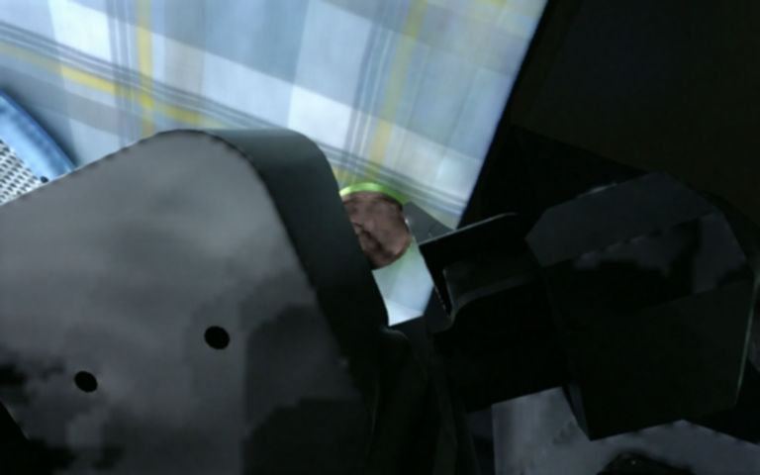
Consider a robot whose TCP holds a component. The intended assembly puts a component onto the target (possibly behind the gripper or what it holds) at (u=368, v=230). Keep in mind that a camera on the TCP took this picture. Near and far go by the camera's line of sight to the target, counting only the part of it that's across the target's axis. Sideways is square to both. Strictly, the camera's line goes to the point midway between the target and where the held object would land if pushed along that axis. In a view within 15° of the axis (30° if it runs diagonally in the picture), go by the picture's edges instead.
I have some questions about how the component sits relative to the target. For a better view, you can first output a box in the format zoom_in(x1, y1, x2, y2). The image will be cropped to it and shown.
zoom_in(290, 140, 450, 300)
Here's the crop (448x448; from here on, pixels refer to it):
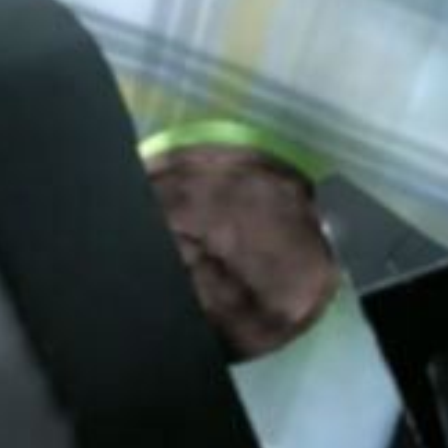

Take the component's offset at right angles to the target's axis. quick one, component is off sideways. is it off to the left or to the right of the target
to the left

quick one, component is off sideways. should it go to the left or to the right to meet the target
to the right

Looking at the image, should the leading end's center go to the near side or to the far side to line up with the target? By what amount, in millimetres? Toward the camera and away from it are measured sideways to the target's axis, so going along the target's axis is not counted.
4 mm to the far side

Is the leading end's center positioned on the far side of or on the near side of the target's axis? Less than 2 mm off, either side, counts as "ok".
near side

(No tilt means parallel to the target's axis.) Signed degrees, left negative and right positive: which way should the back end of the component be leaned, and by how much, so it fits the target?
-11°

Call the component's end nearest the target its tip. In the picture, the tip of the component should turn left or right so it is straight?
right

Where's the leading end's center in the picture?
(208, 250)

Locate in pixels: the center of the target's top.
(218, 253)

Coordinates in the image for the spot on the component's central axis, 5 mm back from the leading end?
(208, 266)

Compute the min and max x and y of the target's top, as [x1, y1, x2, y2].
[97, 136, 345, 358]

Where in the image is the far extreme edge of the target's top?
(178, 347)

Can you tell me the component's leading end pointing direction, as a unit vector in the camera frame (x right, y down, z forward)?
[-0.01, -0.53, 0.85]

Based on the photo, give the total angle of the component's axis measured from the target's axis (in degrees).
11
